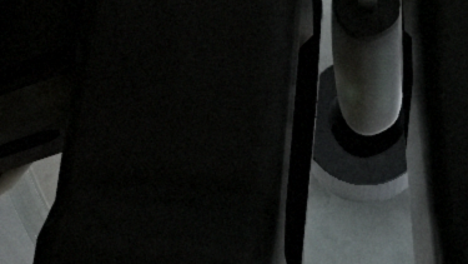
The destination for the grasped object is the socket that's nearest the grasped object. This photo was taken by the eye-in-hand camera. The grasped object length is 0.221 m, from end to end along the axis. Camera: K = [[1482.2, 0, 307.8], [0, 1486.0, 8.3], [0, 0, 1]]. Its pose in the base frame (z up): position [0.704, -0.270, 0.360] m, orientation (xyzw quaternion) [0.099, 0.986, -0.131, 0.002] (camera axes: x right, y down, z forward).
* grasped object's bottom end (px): (369, 107)
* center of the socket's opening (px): (366, 119)
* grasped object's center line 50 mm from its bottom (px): (368, 48)
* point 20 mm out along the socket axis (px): (367, 101)
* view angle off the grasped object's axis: 11.7 degrees
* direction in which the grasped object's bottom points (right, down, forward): [0.04, 0.27, 0.96]
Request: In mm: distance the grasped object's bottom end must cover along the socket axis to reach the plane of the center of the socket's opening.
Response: Can't tell exactly when looking along the axis: probably 12 to 46 mm. A look from the side would settle it.
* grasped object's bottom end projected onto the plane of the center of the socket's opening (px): (368, 131)
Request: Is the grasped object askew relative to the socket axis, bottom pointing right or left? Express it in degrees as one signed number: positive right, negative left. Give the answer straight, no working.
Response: +0.8
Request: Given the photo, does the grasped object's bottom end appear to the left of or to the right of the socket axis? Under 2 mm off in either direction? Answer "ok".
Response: ok
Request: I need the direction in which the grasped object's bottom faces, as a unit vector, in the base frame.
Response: [-0.01, 0.01, -1.00]
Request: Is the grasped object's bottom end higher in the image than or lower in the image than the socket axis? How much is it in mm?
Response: lower, 3 mm
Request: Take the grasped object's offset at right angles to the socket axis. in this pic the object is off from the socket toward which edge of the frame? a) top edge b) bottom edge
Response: b
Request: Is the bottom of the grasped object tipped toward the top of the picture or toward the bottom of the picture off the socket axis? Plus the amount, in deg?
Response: down, 0.6 degrees
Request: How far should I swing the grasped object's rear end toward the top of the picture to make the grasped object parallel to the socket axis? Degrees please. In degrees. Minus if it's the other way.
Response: -0.6
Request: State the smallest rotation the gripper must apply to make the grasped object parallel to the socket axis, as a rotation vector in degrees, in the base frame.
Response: [-1, -1, 0]
